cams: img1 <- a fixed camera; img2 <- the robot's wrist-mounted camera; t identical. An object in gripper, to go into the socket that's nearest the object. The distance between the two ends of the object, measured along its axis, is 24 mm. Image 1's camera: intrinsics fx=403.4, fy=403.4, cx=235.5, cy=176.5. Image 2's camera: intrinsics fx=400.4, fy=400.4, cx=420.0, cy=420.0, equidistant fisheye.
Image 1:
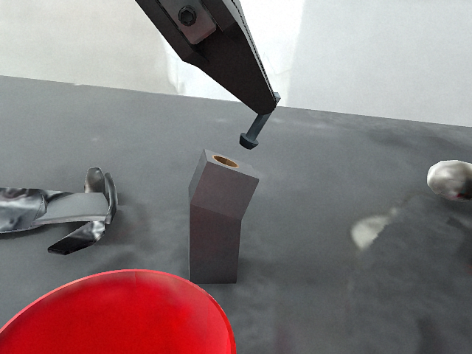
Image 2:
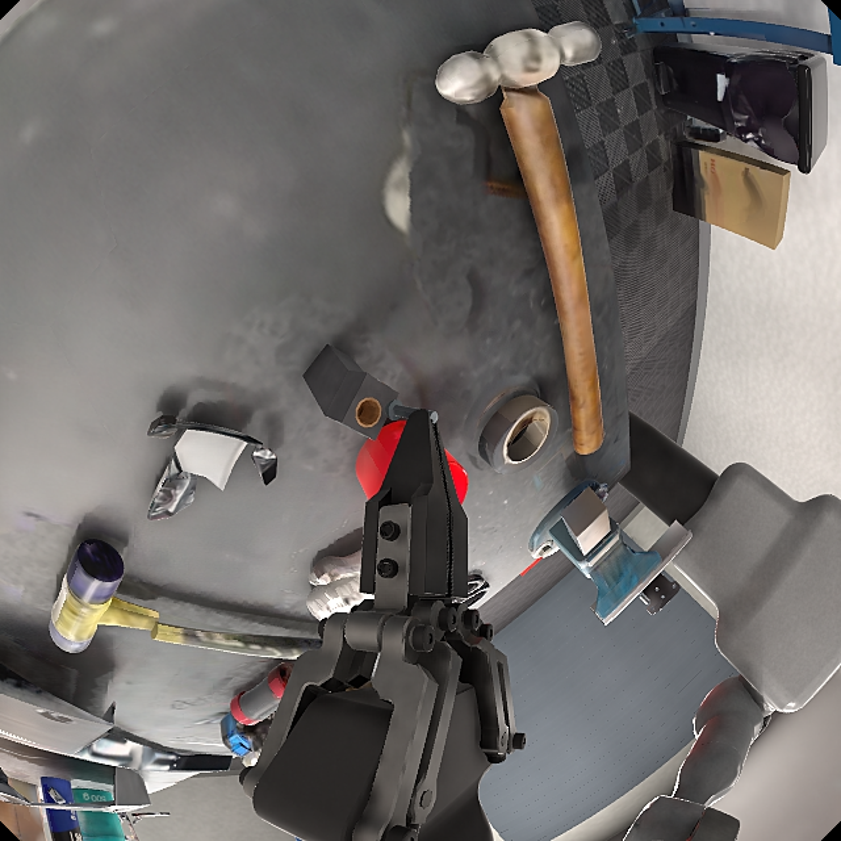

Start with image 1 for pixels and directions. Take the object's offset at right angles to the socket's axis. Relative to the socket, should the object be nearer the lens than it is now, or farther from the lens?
Farther

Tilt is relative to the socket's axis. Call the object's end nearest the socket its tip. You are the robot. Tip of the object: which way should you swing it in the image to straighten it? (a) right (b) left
a

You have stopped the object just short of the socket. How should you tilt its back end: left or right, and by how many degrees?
Left, 7°

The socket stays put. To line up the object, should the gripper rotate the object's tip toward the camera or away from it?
Rotate the tip 9° toward the camera.

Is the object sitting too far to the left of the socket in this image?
No
